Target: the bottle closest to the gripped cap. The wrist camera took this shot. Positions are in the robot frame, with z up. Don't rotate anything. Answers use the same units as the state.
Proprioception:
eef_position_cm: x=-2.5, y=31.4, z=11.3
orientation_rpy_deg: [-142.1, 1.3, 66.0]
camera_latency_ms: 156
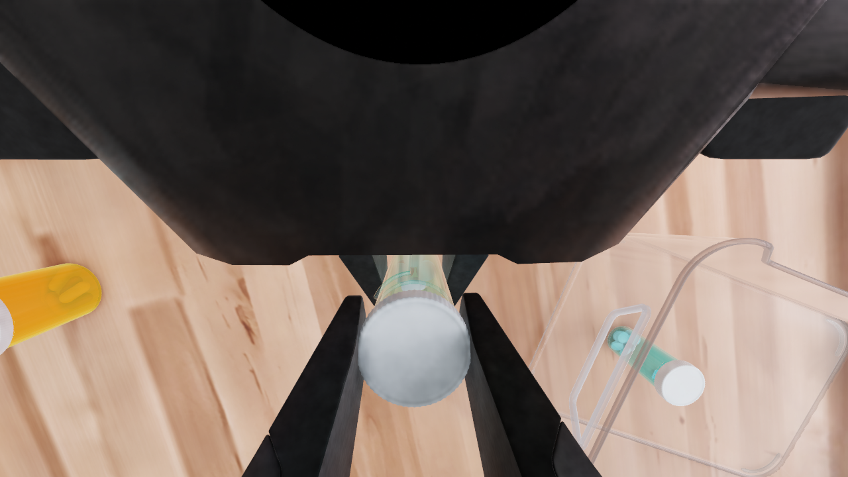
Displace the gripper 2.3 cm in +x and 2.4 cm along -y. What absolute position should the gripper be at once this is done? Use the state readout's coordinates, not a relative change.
x=-0.2, y=29.0, z=11.3
